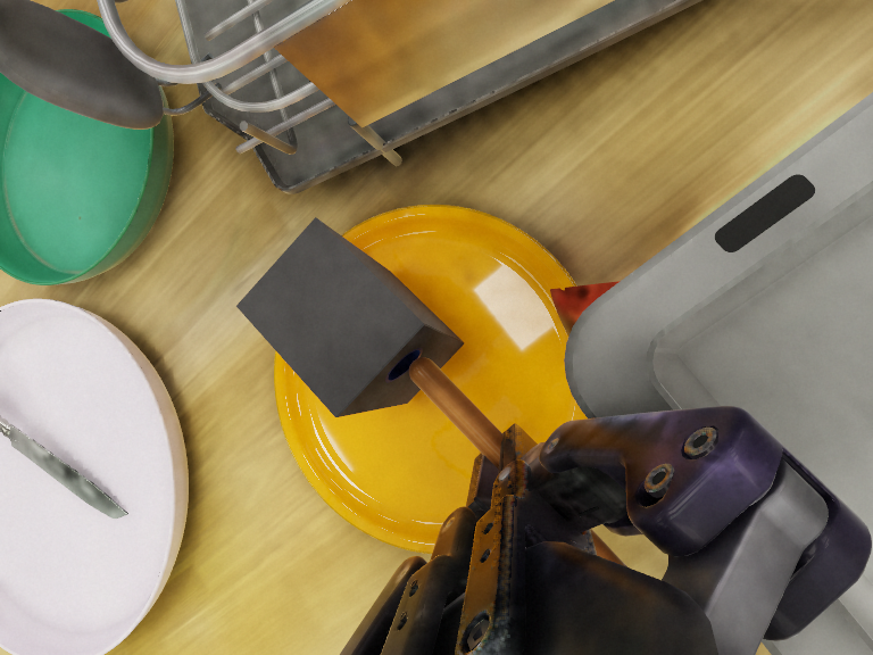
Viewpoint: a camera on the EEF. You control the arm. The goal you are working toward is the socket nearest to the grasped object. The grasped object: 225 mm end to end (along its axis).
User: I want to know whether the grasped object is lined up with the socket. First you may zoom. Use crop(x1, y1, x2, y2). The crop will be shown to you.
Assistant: crop(390, 310, 550, 470)
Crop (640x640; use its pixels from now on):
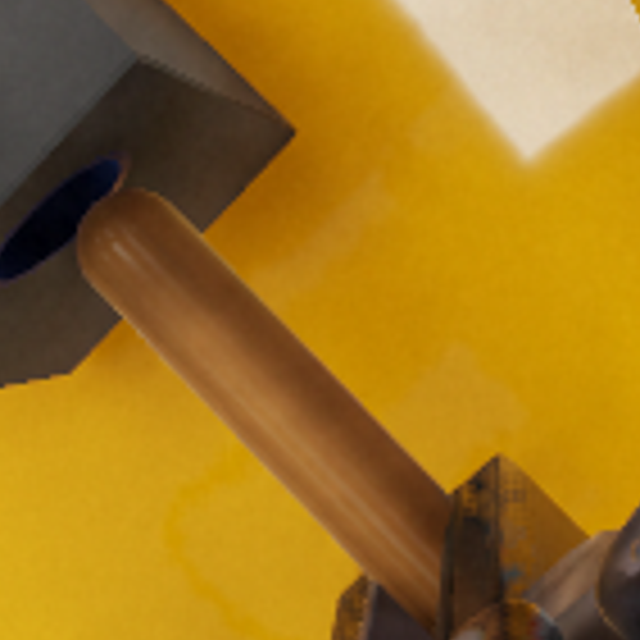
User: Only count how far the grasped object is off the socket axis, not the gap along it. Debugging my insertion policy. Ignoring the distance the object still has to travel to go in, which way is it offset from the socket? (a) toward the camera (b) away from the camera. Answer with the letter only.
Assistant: a
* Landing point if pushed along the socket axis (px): [75, 186]
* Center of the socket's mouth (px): [58, 220]
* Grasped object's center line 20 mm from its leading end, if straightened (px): [245, 360]
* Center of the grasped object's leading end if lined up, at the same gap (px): [75, 238]
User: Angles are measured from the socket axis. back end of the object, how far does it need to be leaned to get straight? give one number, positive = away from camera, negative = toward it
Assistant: -7.7°
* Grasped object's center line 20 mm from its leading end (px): [244, 362]
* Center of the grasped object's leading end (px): [93, 204]
